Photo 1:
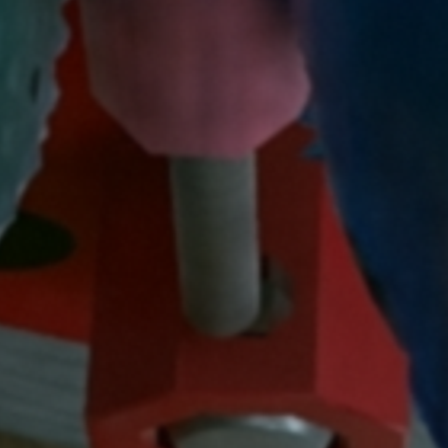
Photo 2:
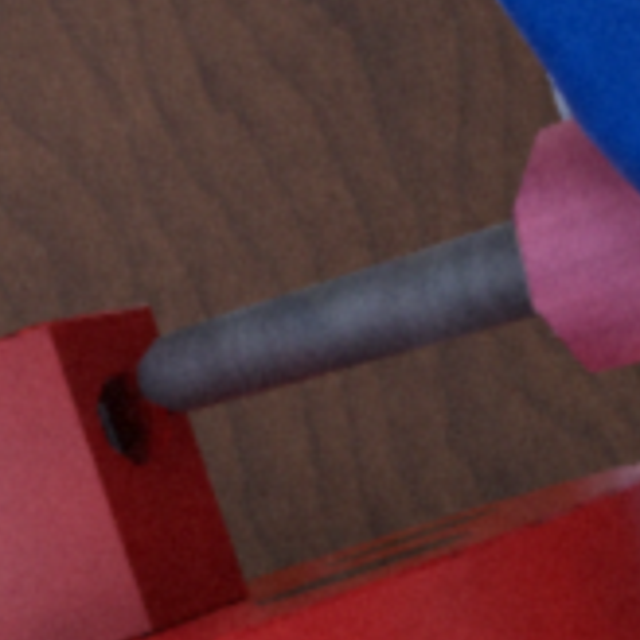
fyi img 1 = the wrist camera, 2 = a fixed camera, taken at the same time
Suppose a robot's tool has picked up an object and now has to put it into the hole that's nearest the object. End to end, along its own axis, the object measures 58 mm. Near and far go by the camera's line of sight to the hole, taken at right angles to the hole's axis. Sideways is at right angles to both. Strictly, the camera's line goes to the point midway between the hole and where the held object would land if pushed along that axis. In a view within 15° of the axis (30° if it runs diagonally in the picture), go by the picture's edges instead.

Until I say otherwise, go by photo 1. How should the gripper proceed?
Swing the object's rear end 6 degrees nearer to the camera, pivoting on its leading end. Shift the object 2 mm to the right and 2 mm further from the camera. Then push it straight in.
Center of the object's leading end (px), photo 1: (222, 316)
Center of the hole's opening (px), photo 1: (249, 294)
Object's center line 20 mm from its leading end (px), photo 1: (211, 162)
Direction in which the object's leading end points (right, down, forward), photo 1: [-0.01, 0.59, 0.81]
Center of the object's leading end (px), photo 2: (153, 379)
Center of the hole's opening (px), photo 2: (135, 418)
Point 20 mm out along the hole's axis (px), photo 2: (379, 310)
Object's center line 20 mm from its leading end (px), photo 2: (414, 301)
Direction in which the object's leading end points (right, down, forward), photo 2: [-0.69, 0.11, 0.72]
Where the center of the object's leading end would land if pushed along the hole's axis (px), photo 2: (144, 384)
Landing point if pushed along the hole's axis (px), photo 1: (222, 321)
